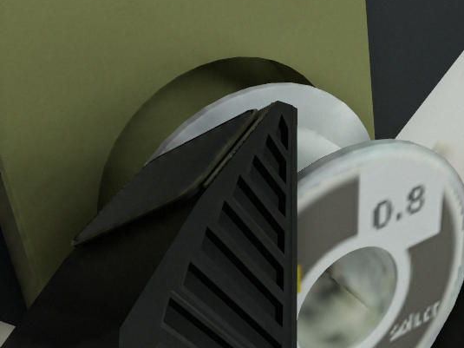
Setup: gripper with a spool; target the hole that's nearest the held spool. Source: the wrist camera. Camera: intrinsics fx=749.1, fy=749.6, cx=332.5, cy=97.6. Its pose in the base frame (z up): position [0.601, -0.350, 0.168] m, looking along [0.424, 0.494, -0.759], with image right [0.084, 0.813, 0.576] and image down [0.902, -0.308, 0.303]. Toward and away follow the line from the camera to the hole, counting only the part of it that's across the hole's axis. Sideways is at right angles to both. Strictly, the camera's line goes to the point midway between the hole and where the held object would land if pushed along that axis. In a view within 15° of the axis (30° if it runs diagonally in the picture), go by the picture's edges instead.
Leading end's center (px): (253, 221)

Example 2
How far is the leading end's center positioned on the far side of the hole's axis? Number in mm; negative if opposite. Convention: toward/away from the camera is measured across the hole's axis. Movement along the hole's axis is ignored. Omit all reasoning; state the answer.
-6

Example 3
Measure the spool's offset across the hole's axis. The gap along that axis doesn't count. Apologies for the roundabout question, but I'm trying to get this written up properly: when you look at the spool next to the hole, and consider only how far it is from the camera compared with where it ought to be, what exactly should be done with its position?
Move it farther from the camera

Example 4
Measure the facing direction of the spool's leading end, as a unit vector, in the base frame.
[-0.04, -0.03, -1.00]

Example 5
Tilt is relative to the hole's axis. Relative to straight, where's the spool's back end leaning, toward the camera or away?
It's leaning away from the camera.

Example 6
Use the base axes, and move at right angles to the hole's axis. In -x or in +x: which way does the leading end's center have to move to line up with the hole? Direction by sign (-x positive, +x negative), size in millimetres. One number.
-4

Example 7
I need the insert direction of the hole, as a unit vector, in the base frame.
[0.00, 0.00, -1.00]
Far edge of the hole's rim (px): (299, 243)
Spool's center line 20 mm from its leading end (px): (315, 273)
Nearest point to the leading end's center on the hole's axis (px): (280, 225)
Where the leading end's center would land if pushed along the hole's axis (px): (202, 177)
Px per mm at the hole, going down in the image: 4.6
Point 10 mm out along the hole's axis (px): (250, 200)
